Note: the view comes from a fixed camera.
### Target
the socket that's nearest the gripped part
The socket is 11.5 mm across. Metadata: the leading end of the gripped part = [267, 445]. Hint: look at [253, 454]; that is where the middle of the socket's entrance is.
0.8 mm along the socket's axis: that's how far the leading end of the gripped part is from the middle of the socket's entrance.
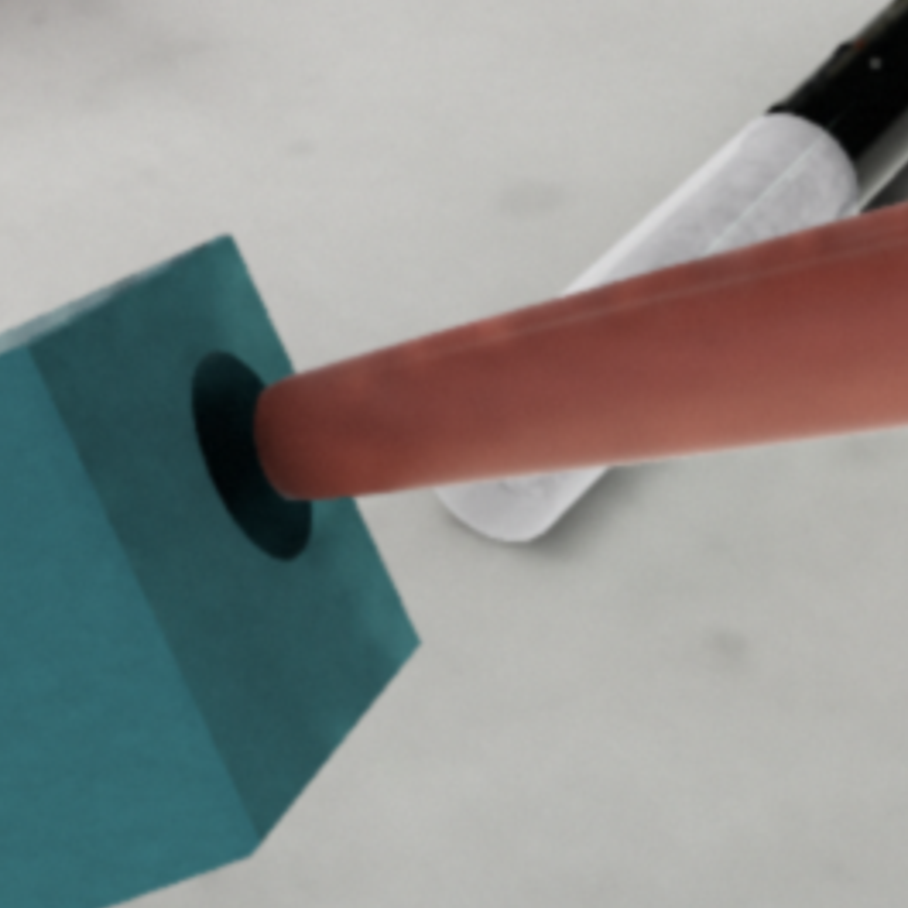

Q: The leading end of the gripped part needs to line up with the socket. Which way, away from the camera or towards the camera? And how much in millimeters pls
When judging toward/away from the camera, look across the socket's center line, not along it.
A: Towards, 0.3 mm
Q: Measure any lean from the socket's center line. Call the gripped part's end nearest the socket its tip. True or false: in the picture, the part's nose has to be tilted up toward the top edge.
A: False
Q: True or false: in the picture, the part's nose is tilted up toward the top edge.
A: True
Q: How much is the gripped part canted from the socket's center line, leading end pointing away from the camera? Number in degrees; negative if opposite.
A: 4
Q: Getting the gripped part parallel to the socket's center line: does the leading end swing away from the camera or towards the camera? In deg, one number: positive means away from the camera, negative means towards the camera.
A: -4
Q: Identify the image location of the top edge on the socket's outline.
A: [211, 351]
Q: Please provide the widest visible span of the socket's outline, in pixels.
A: 223 px
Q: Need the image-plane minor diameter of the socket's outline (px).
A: 92 px
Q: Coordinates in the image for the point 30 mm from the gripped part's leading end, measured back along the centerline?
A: [820, 333]
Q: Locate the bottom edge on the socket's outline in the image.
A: [295, 558]
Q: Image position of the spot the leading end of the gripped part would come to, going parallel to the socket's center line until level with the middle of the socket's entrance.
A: [254, 450]
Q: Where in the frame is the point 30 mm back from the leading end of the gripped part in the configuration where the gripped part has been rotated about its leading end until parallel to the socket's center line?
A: [797, 225]
